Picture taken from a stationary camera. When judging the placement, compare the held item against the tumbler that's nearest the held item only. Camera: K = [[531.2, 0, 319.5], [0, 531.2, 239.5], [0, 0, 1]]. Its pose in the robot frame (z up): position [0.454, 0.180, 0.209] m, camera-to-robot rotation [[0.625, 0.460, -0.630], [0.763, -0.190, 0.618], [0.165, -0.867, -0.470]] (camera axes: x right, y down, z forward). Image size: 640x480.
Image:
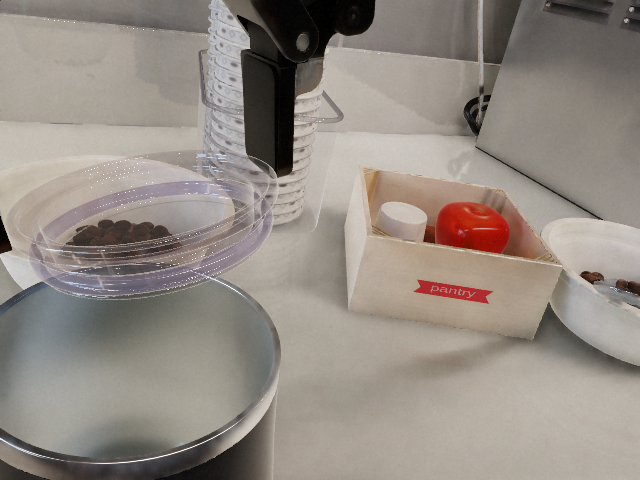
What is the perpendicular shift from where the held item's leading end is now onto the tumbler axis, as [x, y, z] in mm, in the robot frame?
[29.0, -19.9, 0.0]
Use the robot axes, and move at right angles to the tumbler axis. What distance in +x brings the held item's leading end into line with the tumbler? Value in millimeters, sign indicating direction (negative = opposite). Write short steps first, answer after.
Move right ≈ -6.2 mm, along [0.41, 0.91, 0.00]
Move away from the camera ≈ -34.6 mm, along [-0.91, 0.41, 0.00]
x: -6.2 × 0.41 + -34.6 × -0.91 = 28.9 mm
Final answer: +28.9
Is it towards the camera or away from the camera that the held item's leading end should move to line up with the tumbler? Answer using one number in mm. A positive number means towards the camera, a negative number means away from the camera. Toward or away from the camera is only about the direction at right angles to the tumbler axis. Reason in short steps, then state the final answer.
Lower end at (159, 240), tumbler at (135, 339)
Gap along the axis ≈ 10.8 mm
Pushed straight in, it lands at (158, 268)
Its miss has a component of 69.3 px away from the camera
Scale that way ≈ 2.0 px/mm
Offset = 69.3 / 2.0 = 34.6 mm
Final answer: +34.6
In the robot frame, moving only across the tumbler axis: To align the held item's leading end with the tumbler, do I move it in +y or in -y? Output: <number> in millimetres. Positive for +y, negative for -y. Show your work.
Move right ≈ -6.2 mm, along [0.41, 0.91, 0.00]
Move away from the camera ≈ -34.6 mm, along [-0.91, 0.41, 0.00]
y: -6.2 × 0.91 + -34.6 × 0.41 = -19.8 mm
Final answer: -19.8
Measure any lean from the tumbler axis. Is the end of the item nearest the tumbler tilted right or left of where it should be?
right
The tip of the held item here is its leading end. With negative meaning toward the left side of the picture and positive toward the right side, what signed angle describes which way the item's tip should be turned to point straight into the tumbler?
-12°
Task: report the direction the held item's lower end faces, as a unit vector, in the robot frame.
[0.17, 0.16, -0.97]
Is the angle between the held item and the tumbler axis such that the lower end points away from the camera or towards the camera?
towards
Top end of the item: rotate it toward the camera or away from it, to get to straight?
Toward
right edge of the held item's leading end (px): (267, 221)
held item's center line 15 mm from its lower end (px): (149, 196)
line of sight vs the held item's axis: 66 degrees
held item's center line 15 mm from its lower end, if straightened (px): (160, 197)
